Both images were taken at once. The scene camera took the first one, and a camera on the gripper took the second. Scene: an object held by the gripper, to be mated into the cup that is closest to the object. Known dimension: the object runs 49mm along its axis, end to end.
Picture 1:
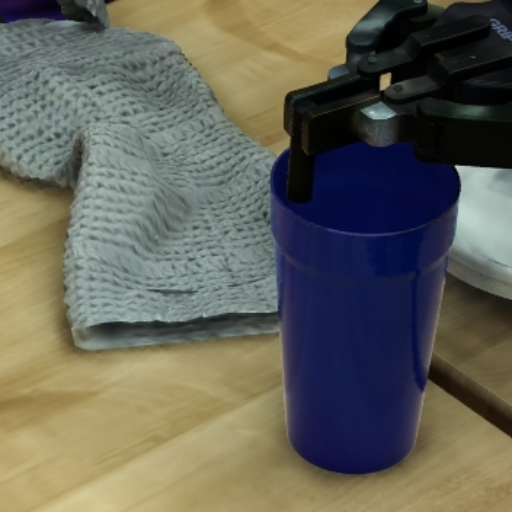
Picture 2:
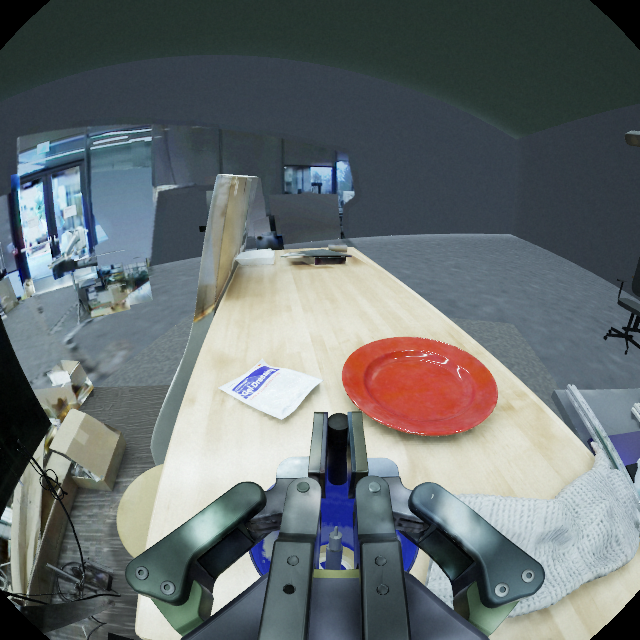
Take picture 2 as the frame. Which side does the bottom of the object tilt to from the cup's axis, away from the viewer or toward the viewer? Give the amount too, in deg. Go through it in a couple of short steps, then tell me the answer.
Bottom at (338, 476)
30 mm back along its center line: (338, 445)
If it were straight, that would be at (339, 444)
The difference has a component of 1.1 px toward the viewer
At about 1.5 px/mm, that's 1.1 / 1.5 = 0.7 mm
Its top leans asin(0.7 / 30) = 1° that way, so its bottom points away from the viewer
Answer: away, 1°
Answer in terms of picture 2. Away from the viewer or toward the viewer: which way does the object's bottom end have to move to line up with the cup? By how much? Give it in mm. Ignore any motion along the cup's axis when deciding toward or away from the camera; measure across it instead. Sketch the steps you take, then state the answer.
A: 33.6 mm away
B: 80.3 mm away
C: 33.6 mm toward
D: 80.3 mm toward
Picture 2: bottom at (338, 476), cup at (334, 529)
Picture 1: bottom at (299, 195), cup at (365, 180)
Let g be the gap along the axis, d the offset away from picture 2's camera, and s the offset to the right in picture 2
s ≈ 0.2 mm
In picture 2 it looks 31.2 mm out along the axis: 0.39 g + 0.92 d = 31.2
In picture 1 it looks -8.7 mm out along the axis: 0.83 g - 0.28 d + 0.49 s = -8.7
Solving: g = 0.7 mm, d = 33.6 mm
Answer: C
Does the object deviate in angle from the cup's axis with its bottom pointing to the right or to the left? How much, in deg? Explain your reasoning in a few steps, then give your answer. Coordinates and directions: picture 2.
Bottom at (338, 476)
30 mm back along its center line: (338, 445)
If it were straight, that would be at (339, 444)
The difference has a component of 1.1 px to the left
At about 2.02 px/mm, that's 1.1 / 2.02 = 0.5 mm
Its top leans asin(0.5 / 30) = 1° that way, so its bottom points to the right
Answer: right, 1°
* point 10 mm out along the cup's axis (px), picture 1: (366, 161)
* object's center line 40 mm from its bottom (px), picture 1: (304, 122)
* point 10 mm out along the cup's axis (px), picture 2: (334, 521)
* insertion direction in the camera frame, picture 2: [0.01, 0.90, 0.43]
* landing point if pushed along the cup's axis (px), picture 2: (338, 477)
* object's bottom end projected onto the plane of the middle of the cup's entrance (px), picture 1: (299, 197)
